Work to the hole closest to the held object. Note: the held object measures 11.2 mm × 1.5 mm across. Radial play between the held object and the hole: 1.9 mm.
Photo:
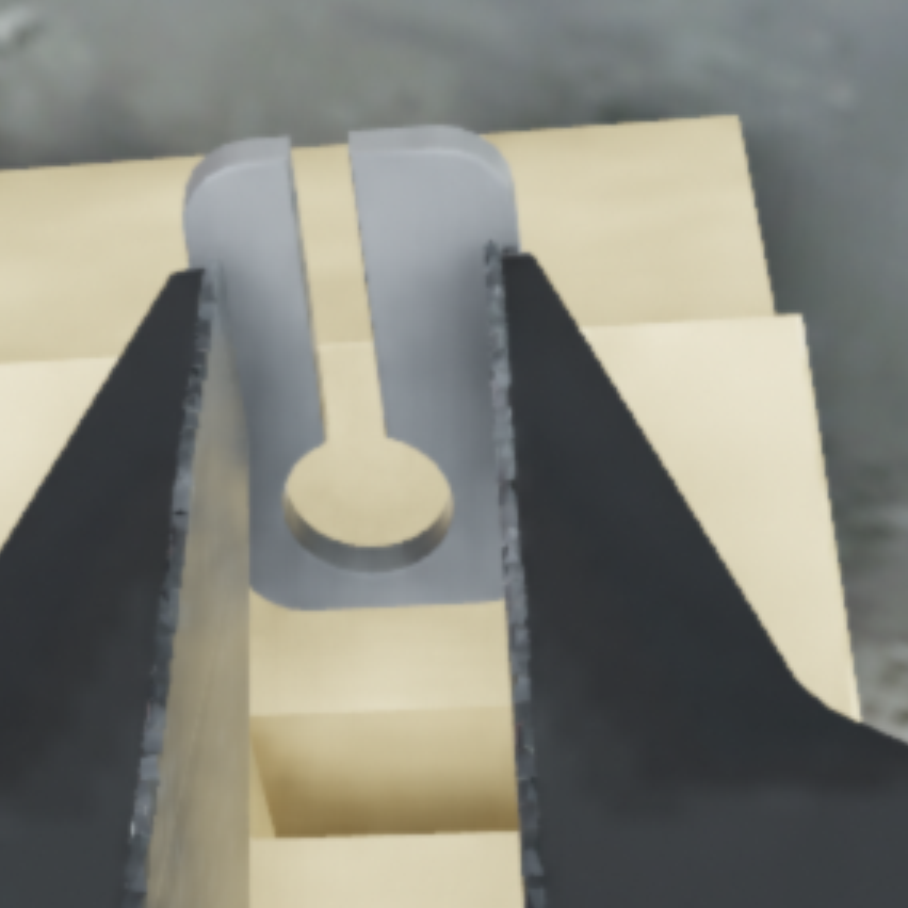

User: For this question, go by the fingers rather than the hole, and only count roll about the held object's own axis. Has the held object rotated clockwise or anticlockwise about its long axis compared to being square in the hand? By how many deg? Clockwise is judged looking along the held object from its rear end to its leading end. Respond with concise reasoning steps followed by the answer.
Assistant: Across its leading end, its midline runs from (249, 604) to (549, 589)
Square in the fingers, that would run from (249, 605) to (549, 588)
So it's rolled about 1° clockwise
So: clockwise, 1 deg

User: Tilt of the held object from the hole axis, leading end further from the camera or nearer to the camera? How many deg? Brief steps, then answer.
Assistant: Leading end at (398, 596)
10 mm back along its center line: (368, 366)
If it were straight, that would be at (366, 430)
The difference has a component of 71.5 px further from the camera
At about 23.69 px/mm, that's 71.5 / 23.69 = 3.0 mm
Its rear end leans asin(3.0 / 10) = 17° that way, so its leading end points nearer to the camera
So: nearer, 17 deg

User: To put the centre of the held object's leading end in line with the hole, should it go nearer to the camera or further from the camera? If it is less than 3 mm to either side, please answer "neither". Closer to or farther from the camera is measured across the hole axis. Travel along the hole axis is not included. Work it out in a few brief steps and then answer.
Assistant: Leading end at (398, 596), hole at (439, 770)
Gap along the axis ≈ 11.3 mm
Pushed straight in, it lands at (429, 762)
Its miss has a component of 8.8 px further from the camera
Scale that way ≈ 23.49 px/mm
Offset = 8.8 / 23.49 = 0.4 mm
So: neither

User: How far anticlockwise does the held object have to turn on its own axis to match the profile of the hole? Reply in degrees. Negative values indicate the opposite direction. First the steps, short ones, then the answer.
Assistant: Across its leading end, its midline runs from (249, 604) to (549, 589)
Matched to the hole, that would run from (249, 603) to (549, 590)
So it's rolled about 1° anticlockwise
So: -1

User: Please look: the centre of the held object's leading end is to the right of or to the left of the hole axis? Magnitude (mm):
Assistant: left, 0.3 mm

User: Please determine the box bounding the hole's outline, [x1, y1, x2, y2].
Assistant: [242, 701, 645, 839]

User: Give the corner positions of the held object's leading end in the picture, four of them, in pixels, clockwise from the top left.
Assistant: (250, 590), (548, 576), (550, 603), (248, 617)

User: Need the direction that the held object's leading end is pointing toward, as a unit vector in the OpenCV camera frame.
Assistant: [0.17, 0.90, 0.41]
